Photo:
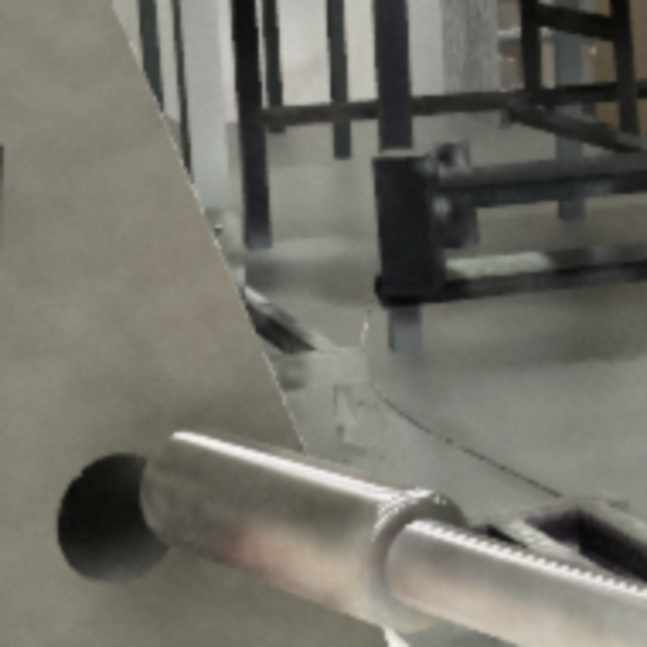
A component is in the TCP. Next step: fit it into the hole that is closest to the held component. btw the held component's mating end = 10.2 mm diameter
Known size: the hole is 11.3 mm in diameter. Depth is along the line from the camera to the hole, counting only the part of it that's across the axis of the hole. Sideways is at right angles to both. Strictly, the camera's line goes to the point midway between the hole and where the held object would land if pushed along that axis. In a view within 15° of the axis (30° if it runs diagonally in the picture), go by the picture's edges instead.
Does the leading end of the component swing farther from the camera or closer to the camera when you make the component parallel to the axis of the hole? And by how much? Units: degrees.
2° closer

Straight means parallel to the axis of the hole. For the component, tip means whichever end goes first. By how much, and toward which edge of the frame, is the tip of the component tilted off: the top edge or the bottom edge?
2° toward the bottom edge

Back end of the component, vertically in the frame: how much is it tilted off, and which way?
2°, up

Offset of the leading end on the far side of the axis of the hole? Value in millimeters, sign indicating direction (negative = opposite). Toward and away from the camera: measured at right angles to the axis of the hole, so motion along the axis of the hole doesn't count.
+0.1
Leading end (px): [194, 488]
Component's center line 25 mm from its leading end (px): [357, 543]
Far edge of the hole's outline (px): [171, 543]
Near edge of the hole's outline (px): [63, 495]
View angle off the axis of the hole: 30°
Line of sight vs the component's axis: 29°
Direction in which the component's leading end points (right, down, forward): [-0.55, -0.18, 0.81]
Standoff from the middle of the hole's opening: 8.7 mm
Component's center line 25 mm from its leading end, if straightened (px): [359, 560]
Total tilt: 3°
